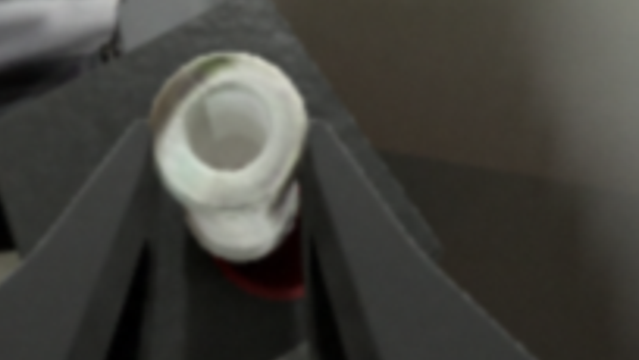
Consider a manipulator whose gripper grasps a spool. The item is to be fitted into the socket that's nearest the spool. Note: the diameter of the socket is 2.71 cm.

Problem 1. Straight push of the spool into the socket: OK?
No. Tilt the spool's rear end 8° away from the camera, pivoting on its leading end. Move the spool 7.0 mm right and 2.7 mm toward the camera. Then guide it straight in.
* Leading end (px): (240, 198)
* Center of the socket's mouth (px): (280, 210)
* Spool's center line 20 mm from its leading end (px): (235, 176)
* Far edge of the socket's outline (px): (266, 142)
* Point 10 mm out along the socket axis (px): (278, 193)
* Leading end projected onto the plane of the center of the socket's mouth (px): (242, 204)
